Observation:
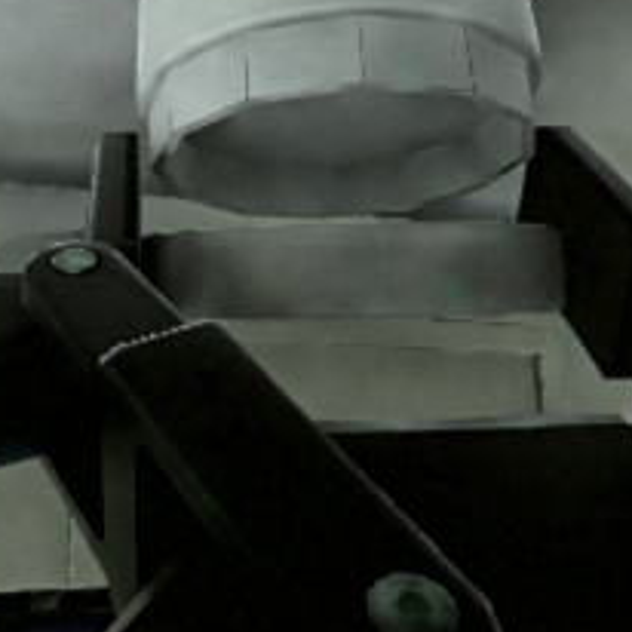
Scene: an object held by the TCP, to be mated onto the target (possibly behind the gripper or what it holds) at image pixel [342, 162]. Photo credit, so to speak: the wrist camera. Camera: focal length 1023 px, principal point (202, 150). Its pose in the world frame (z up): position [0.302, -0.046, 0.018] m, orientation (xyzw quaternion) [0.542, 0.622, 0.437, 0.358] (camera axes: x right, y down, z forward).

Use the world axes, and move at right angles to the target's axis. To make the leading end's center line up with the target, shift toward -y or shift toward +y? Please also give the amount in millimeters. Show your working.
Move to the right ≈ 1.1 mm, along [-0.30, 0.95, 0.00]
Move away from the viewer ≈ -6.3 mm, along [0.95, 0.30, 0.00]
y: 1.1 × 0.95 + -6.3 × 0.3 = -0.8 mm
So: -y, 0.8 mm

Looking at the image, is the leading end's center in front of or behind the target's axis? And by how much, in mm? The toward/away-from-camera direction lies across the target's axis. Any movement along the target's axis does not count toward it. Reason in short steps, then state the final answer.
Leading end at (340, 232), target at (342, 162)
Gap along the axis ≈ 8.9 mm
Pushed straight on, it lands at (335, 177)
Its miss has a component of 13.9 px away from the viewer
Scale that way ≈ 2.2 px/mm
Offset = 13.9 / 2.2 = 6.3 mm
So: Behind, 6.3 mm

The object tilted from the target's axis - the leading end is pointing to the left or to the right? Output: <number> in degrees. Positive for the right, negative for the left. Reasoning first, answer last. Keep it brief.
Leading end at (340, 232)
10 mm back along its center line: (342, 298)
If it were straight, that would be at (345, 296)
The difference has a component of 3.1 px to the left
At about 6.68 px/mm, that's 3.1 / 6.68 = 0.5 mm
Its back end leans asin(0.5 / 10) = 3° that way, so its leading end points to the right
So: 3

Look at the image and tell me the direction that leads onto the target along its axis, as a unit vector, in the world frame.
[0.00, 0.00, -1.00]

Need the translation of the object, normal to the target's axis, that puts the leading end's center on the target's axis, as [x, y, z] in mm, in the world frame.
[-6.4, -0.9, 0.0]

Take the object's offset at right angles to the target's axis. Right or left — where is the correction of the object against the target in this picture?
Right

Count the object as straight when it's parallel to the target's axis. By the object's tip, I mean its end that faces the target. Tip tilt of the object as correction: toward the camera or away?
As correction, the tip should be tilted 14° away from the camera.

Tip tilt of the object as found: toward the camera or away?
As found, the tip is tilted 14° toward the camera.
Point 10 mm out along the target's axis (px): (347, 226)
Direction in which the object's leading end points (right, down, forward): [-0.02, -0.99, 0.12]
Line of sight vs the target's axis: 70°
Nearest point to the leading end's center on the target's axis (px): (346, 219)
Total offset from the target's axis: 6.4 mm
